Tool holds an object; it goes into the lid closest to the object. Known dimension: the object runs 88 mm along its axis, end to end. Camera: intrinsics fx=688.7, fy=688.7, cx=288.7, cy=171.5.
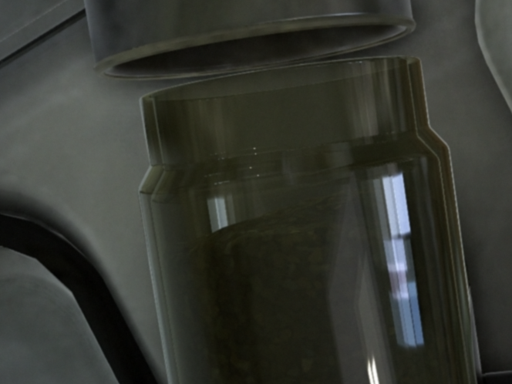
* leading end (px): (279, 79)
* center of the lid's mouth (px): (255, 54)
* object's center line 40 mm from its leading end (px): (319, 348)
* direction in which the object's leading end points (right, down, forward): [-0.15, -0.99, -0.06]
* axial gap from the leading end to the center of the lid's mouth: 4 mm
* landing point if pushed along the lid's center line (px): (275, 51)
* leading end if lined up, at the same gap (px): (259, 82)
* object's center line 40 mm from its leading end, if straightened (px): (320, 346)
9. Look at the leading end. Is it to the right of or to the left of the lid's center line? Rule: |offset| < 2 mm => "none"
right
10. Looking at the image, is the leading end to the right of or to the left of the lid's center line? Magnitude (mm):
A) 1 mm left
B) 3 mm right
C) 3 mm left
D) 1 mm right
B
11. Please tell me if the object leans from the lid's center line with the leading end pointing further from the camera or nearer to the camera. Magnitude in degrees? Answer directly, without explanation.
further, 1 degree
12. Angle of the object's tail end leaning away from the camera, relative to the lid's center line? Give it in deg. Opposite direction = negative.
-1
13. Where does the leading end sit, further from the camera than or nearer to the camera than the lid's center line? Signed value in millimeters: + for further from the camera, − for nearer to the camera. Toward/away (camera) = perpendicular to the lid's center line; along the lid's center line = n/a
0
